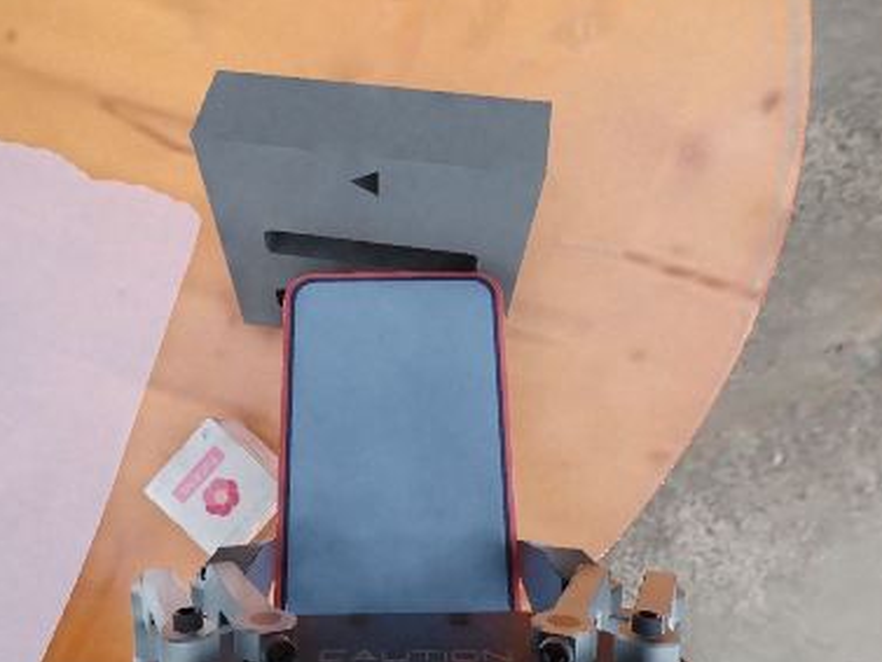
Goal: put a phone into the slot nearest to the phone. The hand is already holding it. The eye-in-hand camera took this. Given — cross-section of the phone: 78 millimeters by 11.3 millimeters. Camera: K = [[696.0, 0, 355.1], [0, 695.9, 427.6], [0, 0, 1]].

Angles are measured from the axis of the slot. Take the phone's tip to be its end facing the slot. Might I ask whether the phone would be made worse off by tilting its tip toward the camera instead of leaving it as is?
Yes

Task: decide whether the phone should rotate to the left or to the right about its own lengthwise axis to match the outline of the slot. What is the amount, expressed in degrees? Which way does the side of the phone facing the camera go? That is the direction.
Left, 1°

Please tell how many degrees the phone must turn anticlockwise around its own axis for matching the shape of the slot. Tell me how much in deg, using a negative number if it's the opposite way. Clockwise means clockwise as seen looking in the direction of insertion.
1

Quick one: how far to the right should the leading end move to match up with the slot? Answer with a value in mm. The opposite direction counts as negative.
-9.8

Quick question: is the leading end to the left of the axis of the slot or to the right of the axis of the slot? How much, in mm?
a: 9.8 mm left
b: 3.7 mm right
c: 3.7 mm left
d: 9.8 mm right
d

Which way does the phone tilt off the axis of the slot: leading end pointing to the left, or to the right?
Left

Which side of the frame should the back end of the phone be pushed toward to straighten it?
Left

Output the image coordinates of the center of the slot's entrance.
[369, 253]

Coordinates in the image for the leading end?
[392, 277]

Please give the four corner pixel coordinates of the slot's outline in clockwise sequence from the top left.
[262, 228], [480, 255], [476, 278], [267, 252]

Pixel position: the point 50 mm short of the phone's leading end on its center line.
[394, 408]

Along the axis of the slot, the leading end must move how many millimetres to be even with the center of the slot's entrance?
7.5 mm

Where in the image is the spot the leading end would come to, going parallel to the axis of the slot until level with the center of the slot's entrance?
[395, 261]
